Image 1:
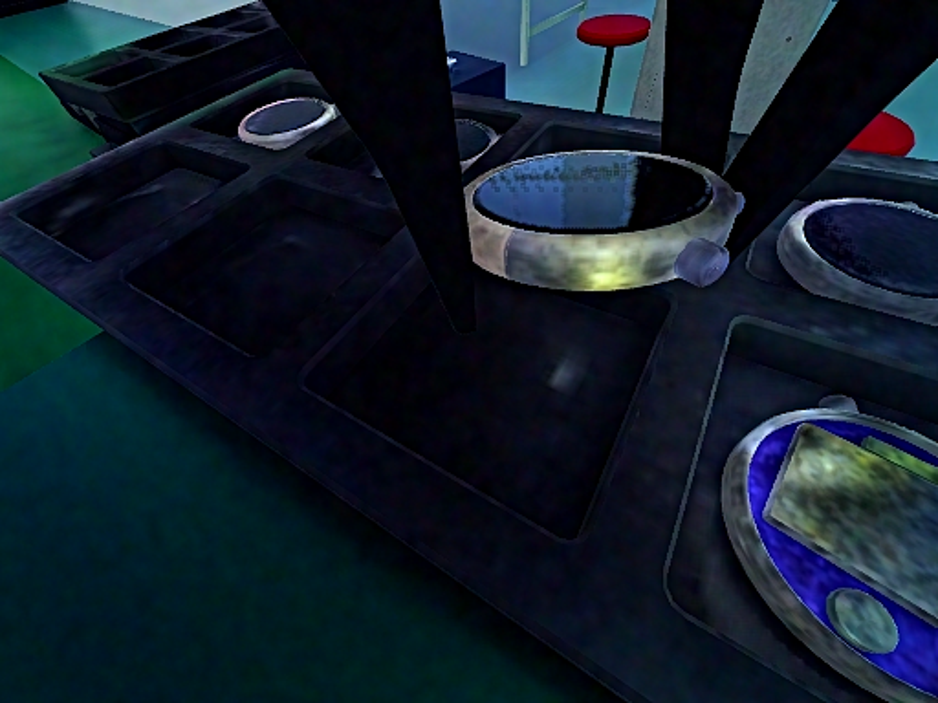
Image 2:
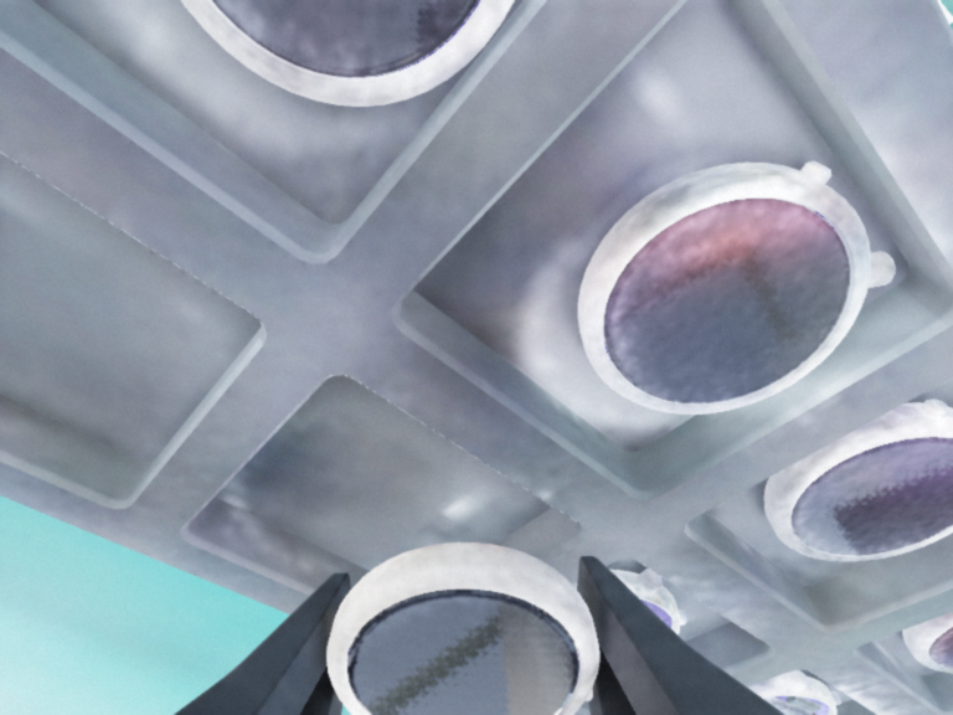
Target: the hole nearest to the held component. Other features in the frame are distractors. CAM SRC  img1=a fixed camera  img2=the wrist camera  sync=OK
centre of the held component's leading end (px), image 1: [580, 231]
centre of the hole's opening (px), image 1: [492, 336]
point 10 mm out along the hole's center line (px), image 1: [490, 305]
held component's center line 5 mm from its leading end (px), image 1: [582, 204]
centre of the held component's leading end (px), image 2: [464, 633]
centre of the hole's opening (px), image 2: [383, 535]
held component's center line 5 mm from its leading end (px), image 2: [463, 659]
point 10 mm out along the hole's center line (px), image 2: [376, 578]
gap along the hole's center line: 22.1 mm
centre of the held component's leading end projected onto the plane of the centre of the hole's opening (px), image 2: [466, 528]
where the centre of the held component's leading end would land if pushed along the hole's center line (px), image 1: [565, 312]

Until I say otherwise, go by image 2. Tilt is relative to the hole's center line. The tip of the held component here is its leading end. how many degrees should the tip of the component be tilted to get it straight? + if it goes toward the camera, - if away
+12°

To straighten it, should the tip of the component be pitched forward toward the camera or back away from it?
The tip should be pitched forward toward the camera.

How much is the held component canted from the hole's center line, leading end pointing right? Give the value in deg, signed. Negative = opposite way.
0

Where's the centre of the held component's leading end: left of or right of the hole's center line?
right

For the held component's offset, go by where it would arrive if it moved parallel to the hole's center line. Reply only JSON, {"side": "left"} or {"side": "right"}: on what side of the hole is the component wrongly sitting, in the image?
{"side": "right"}

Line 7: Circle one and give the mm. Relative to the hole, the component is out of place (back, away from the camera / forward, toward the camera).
Forward, toward the camera, 4.6 mm

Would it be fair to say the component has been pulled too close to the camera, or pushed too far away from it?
pulled
